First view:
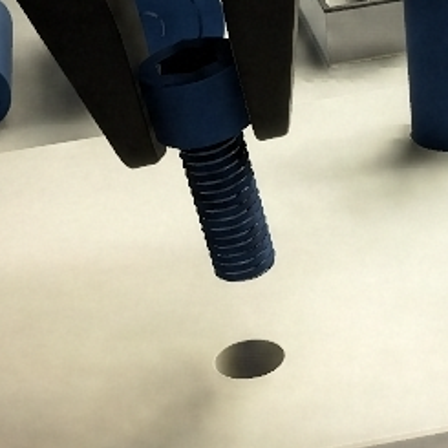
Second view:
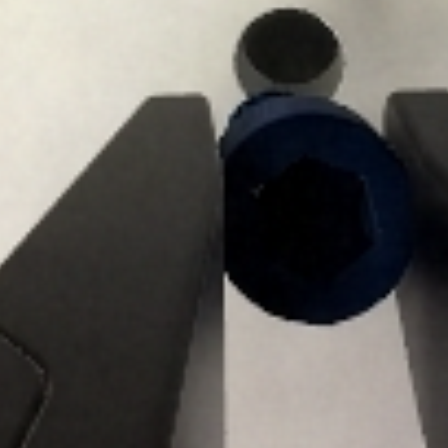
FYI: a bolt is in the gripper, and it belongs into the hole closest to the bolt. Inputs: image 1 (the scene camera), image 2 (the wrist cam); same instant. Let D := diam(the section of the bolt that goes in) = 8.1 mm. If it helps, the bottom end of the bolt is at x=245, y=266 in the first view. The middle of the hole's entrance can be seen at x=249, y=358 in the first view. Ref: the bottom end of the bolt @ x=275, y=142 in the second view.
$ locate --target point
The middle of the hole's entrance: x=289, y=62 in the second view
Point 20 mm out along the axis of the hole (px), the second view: x=286, y=110
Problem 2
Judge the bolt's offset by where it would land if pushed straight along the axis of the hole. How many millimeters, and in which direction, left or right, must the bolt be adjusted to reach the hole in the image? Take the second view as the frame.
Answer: 1.0 mm, right
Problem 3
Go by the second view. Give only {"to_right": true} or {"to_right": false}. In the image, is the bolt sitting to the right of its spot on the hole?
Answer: {"to_right": false}
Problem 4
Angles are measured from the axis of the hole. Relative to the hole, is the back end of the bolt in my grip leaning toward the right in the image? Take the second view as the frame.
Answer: Yes
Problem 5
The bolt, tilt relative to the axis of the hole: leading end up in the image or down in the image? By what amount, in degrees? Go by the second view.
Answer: Down, 3.7°
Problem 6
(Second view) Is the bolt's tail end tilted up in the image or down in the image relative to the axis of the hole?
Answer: Up
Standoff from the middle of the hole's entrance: 11.3 mm
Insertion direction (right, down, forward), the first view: [0.11, 0.81, 0.57]
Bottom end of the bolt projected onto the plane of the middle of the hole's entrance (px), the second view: x=277, y=112
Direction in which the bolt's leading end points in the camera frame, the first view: [0.20, 0.76, 0.61]
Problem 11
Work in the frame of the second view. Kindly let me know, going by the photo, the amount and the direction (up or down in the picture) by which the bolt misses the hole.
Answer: Down, 4.2 mm
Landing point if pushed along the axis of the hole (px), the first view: x=257, y=340
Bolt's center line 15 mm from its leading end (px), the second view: x=293, y=177
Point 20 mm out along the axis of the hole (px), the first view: x=227, y=221
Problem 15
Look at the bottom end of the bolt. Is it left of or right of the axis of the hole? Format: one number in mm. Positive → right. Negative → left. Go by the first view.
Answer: 1.4
